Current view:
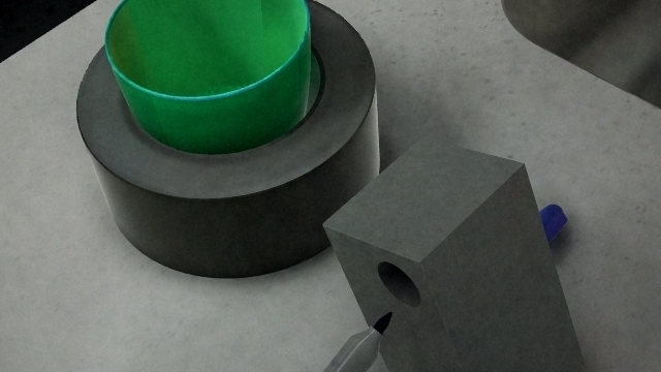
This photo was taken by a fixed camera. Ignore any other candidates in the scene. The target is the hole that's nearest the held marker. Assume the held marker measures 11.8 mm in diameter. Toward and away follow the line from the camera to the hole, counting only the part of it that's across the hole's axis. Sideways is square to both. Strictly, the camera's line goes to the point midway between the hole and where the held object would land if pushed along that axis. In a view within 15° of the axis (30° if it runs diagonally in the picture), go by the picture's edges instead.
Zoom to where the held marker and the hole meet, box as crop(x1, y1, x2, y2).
crop(320, 222, 470, 372)
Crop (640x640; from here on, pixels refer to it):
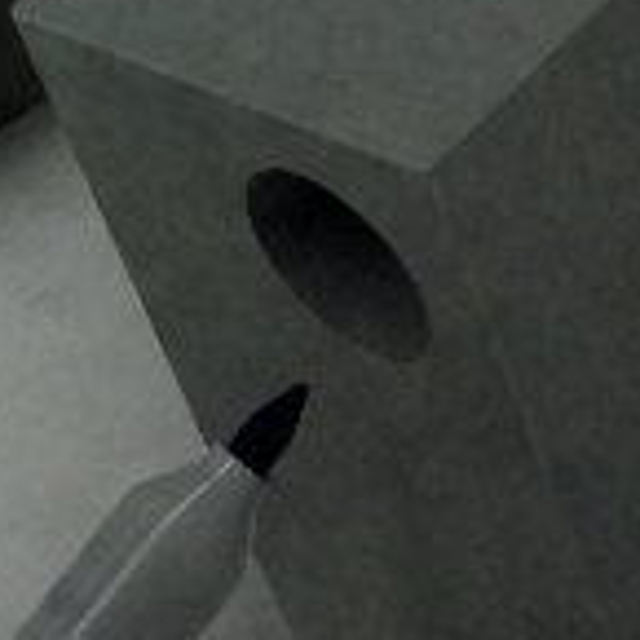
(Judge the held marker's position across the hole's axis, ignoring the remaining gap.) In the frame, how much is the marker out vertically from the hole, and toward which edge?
4.4 mm, toward the bottom edge
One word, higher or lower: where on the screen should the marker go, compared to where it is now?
higher
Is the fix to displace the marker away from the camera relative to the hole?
No
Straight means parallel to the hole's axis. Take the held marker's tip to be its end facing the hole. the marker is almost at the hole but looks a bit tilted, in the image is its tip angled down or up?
its tip is angled up.
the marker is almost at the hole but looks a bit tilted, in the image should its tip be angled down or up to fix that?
its tip should be angled down.
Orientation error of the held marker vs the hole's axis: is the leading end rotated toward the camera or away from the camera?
toward
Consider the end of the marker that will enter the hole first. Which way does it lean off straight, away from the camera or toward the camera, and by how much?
Toward the camera, 32°
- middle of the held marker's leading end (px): (306, 383)
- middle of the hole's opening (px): (337, 266)
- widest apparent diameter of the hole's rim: 249 px
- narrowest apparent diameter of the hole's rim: 102 px
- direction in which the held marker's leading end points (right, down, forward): [0.61, -0.79, -0.09]
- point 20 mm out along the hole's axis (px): (141, 452)
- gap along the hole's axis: 4.4 mm
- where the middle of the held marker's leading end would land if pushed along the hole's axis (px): (347, 344)
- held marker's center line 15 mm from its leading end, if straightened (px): (162, 522)
